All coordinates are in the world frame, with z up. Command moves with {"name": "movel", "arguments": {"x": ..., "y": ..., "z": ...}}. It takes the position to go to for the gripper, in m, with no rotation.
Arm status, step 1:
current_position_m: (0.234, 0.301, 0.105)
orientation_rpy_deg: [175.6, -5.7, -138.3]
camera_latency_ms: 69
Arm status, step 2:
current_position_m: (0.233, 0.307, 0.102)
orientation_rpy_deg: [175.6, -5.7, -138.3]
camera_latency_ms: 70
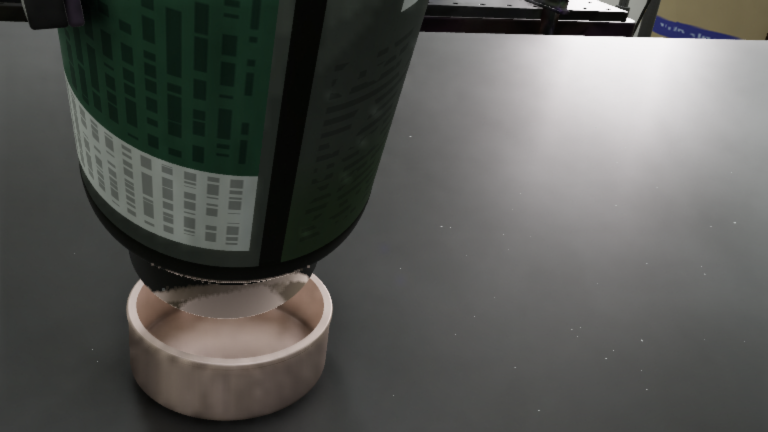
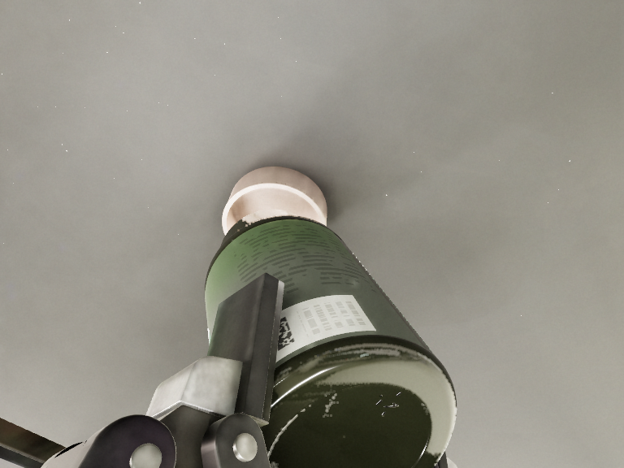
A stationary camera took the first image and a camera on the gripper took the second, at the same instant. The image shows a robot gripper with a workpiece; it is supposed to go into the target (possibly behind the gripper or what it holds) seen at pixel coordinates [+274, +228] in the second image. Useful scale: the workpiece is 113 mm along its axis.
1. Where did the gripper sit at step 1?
(0.234, 0.301, 0.105)

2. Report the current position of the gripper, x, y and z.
(0.233, 0.307, 0.102)

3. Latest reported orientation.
[175.6, -5.7, -138.3]

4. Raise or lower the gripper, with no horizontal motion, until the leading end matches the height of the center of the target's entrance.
{"name": "movel", "arguments": {"x": 0.233, "y": 0.307, "z": 0.083}}

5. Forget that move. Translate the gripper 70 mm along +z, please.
{"name": "movel", "arguments": {"x": 0.233, "y": 0.307, "z": 0.172}}
